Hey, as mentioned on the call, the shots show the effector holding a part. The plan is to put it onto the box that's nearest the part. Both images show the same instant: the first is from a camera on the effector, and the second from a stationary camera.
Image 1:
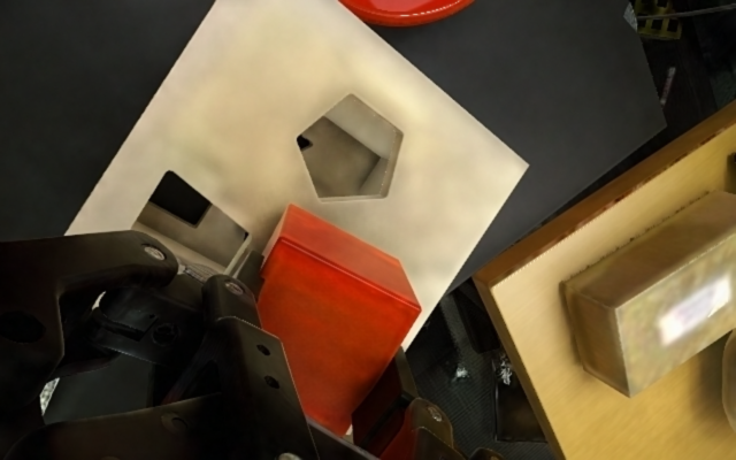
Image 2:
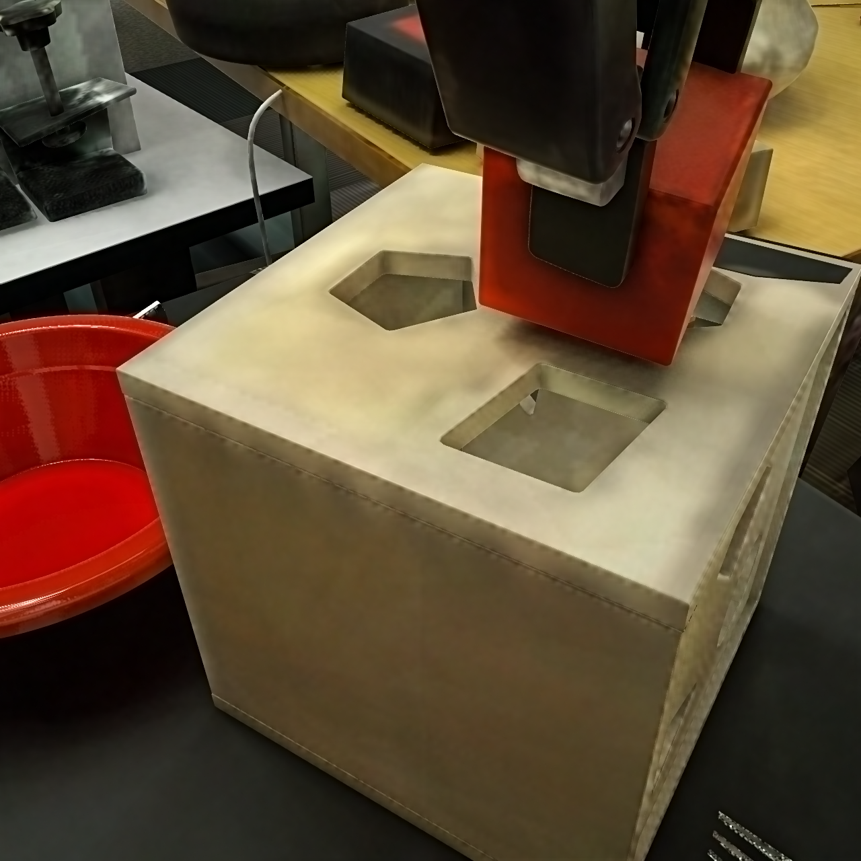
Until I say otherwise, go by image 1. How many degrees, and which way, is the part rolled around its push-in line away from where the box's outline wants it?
6° counterclockwise.

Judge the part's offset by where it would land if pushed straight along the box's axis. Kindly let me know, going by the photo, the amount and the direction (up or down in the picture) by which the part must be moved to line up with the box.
Up, 21.2 mm

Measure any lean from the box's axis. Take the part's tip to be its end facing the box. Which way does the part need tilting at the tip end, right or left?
Left

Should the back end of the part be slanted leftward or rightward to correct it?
It should be slanted rightward.

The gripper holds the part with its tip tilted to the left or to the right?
The tip is tilted to the right.

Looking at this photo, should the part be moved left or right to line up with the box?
It should be moved right.

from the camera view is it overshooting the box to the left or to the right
to the left

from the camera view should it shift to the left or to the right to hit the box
to the right
